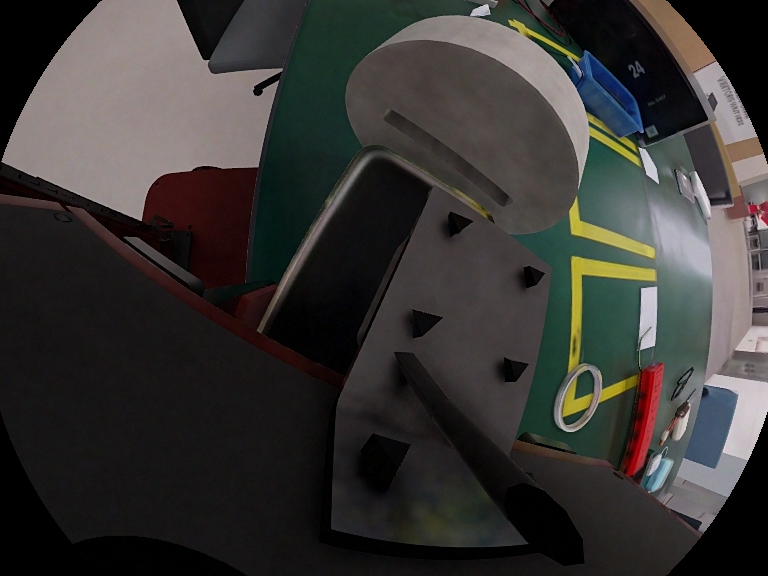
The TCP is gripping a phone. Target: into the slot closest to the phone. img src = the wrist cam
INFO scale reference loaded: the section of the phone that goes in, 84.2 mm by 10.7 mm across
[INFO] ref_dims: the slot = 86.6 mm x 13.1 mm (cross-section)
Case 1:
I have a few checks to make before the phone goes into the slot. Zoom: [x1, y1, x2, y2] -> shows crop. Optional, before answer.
[250, 70, 600, 420]
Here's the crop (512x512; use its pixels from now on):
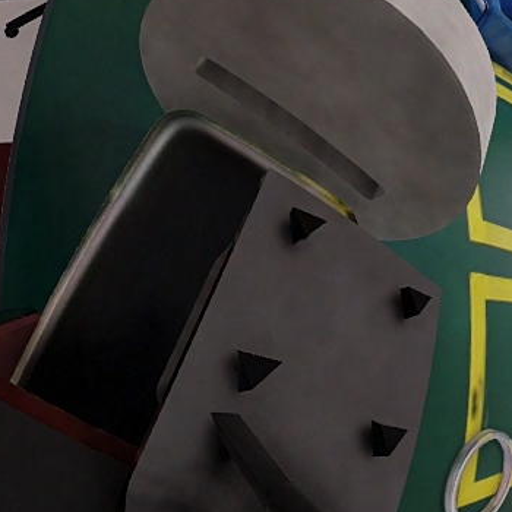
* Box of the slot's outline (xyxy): [193, 53, 387, 201]
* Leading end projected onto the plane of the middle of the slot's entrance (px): (291, 131)
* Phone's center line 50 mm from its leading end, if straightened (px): (199, 272)
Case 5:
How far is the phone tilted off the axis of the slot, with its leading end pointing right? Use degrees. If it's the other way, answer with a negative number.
-5.3
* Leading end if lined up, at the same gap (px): (272, 157)
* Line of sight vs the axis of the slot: 53.3°
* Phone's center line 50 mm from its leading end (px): (211, 279)
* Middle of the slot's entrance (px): (292, 127)
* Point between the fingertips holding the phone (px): (144, 409)
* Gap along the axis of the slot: 16.7 mm
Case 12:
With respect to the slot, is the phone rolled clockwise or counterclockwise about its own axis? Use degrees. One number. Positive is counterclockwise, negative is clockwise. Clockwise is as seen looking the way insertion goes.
-0.2
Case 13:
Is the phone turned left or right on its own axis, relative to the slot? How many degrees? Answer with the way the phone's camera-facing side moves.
Right, 0.2°
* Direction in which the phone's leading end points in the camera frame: [0.45, -0.89, 0.13]
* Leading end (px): (271, 161)
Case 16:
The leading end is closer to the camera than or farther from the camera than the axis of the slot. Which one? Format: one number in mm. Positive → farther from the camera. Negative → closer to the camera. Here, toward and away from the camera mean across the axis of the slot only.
2.3
